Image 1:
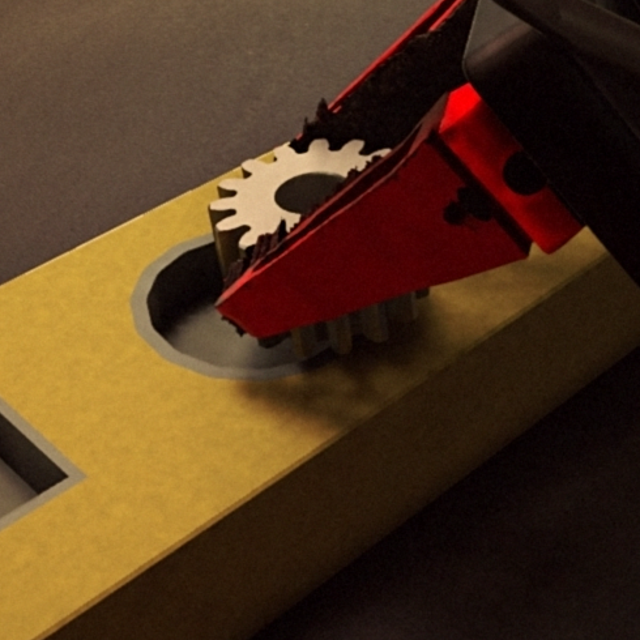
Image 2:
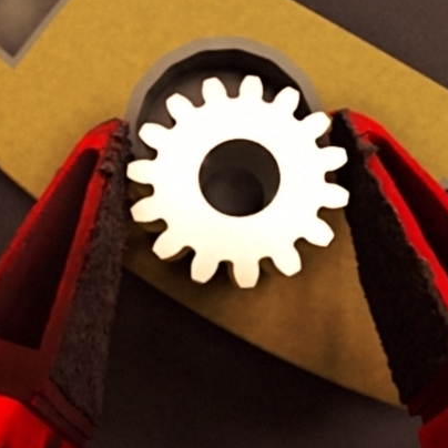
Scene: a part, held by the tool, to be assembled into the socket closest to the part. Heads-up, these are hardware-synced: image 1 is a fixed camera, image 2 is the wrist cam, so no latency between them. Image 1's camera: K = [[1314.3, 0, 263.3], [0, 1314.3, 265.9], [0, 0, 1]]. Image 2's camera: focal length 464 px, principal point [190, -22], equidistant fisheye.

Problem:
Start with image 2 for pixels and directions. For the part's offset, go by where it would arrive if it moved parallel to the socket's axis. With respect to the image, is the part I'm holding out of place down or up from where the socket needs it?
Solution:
down
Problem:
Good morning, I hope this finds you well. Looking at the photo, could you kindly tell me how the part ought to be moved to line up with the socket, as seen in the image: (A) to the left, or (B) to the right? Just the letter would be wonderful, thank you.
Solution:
A
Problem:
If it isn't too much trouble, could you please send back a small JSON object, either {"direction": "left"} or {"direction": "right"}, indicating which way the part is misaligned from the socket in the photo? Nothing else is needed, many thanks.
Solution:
{"direction": "right"}
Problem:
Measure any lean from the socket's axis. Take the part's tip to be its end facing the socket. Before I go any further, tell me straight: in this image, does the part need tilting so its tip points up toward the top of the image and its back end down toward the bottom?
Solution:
Yes
